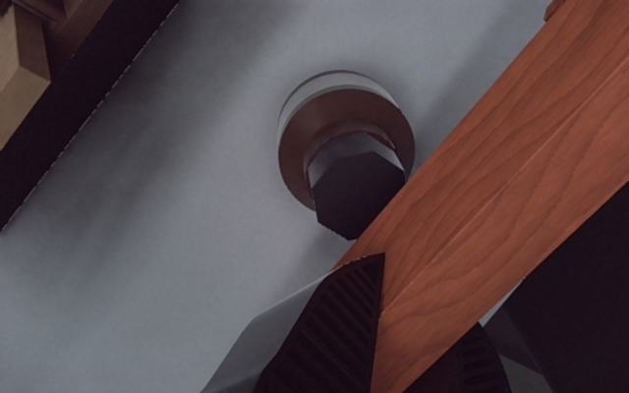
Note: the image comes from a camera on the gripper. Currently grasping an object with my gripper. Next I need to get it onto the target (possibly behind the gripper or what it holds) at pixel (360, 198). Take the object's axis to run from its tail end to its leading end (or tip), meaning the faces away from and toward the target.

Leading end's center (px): (358, 234)
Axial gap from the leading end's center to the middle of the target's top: 32.8 mm
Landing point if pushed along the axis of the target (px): (344, 184)
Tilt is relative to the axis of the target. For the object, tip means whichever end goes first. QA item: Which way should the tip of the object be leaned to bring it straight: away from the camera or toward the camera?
The tip should be leaned 9.7° away from the camera.
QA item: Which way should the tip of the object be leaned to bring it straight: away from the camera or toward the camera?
The tip should be leaned 9.7° away from the camera.
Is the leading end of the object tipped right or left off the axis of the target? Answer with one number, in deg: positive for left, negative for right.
+0.9
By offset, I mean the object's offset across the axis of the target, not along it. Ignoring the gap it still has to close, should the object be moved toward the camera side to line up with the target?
No
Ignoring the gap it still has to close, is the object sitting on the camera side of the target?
Yes
